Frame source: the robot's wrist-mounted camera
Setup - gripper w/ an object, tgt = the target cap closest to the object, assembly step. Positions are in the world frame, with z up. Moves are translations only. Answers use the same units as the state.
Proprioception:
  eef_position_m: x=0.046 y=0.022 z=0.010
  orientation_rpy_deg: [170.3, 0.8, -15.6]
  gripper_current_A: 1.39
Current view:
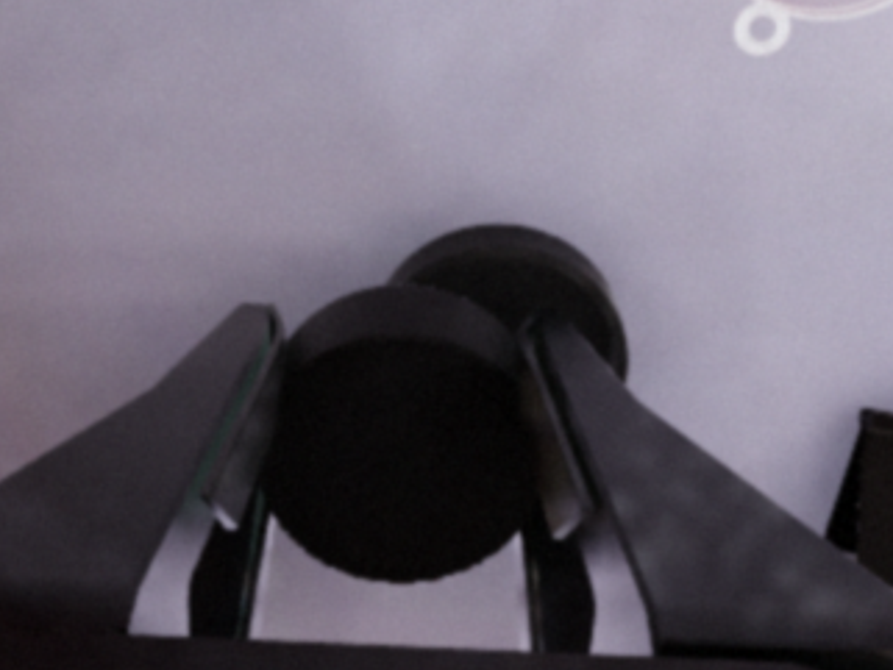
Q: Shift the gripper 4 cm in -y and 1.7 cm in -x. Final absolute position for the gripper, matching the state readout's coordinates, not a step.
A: x=0.029 y=-0.018 z=0.010
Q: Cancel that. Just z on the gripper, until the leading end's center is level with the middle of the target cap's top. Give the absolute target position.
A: x=0.046 y=0.022 z=0.004
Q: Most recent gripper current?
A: 1.39 A
